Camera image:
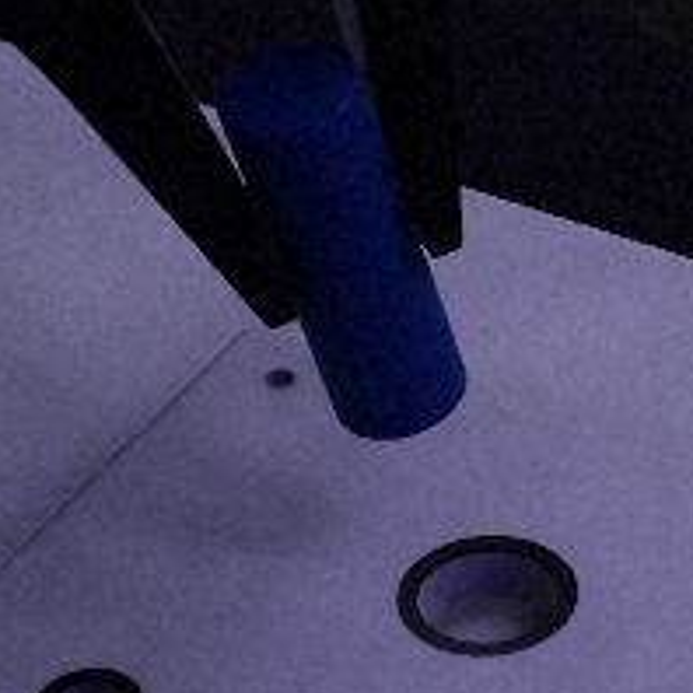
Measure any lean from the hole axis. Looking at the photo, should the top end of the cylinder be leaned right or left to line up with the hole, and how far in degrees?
Right, 11°
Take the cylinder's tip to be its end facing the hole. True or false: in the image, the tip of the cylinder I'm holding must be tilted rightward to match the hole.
False
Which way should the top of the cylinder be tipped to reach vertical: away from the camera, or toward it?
away
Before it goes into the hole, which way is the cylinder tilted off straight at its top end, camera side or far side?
Camera side
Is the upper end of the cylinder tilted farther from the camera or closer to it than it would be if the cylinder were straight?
closer
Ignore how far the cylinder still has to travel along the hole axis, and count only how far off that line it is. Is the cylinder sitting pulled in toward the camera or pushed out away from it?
Pushed out away from the camera, 5.0 mm.
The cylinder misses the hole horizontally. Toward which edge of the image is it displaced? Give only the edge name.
left
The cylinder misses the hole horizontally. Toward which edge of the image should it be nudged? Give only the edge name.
right
